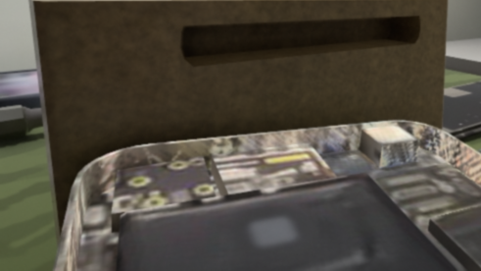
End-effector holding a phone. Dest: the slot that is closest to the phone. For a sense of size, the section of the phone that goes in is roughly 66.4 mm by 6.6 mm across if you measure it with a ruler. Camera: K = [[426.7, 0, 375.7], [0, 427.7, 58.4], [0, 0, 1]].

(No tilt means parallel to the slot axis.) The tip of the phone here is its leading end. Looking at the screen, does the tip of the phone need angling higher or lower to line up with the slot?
Lower
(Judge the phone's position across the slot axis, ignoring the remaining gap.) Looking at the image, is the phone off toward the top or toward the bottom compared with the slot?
It's off toward the bottom of the image.
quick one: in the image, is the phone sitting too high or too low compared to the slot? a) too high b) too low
b
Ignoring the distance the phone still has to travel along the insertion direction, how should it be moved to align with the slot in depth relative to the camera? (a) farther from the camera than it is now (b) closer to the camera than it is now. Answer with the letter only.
a
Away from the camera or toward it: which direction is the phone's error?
Toward the camera.
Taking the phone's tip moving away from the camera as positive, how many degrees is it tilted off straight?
9°
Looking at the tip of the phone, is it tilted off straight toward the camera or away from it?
Away
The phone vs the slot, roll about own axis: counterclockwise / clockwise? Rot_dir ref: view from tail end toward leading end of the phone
Clockwise
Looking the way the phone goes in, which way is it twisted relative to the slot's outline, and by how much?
Clockwise, 3°
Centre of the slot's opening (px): (325, 36)
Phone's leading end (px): (284, 143)
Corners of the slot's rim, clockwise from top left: (179, 26), (420, 15), (419, 43), (181, 67)
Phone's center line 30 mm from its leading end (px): (350, 234)
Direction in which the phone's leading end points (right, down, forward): [-0.48, -0.25, 0.84]
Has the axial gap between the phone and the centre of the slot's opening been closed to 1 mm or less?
No
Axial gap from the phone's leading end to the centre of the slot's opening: 16 mm
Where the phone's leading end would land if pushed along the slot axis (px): (249, 123)
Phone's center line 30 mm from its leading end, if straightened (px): (387, 202)
